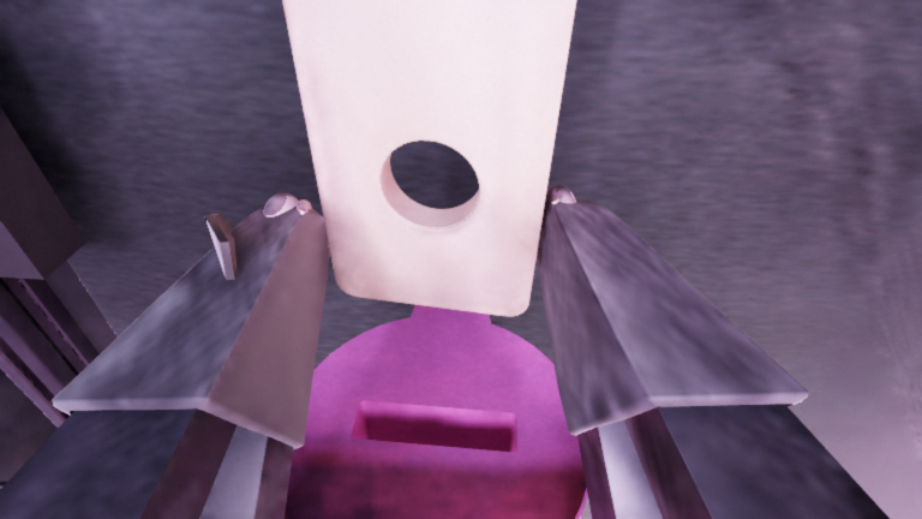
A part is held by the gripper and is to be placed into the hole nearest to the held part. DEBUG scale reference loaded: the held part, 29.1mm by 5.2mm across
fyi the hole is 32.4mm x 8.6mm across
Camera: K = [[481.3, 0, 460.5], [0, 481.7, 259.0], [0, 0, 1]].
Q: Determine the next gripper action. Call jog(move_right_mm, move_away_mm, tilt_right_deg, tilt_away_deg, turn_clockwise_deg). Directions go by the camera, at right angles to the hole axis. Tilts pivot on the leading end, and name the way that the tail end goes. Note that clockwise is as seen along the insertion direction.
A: jog(-0.4, -1.0, 0, 0, -4)

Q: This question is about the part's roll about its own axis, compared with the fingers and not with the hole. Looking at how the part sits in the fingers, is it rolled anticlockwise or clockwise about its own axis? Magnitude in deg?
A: clockwise, 11.0°

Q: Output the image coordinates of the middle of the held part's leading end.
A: (434, 296)

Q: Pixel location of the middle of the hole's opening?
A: (435, 425)

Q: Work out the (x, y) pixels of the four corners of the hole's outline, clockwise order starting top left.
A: (360, 400), (516, 413), (517, 452), (350, 438)

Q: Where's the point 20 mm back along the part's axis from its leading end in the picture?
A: (432, 184)

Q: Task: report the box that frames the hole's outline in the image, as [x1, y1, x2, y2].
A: [350, 400, 517, 452]

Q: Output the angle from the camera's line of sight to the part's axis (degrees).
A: 45.8°

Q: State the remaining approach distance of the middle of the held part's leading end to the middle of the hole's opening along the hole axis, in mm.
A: 35 mm

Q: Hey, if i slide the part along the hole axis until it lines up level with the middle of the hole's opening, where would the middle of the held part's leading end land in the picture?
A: (437, 420)

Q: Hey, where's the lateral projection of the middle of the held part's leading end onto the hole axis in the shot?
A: (431, 301)
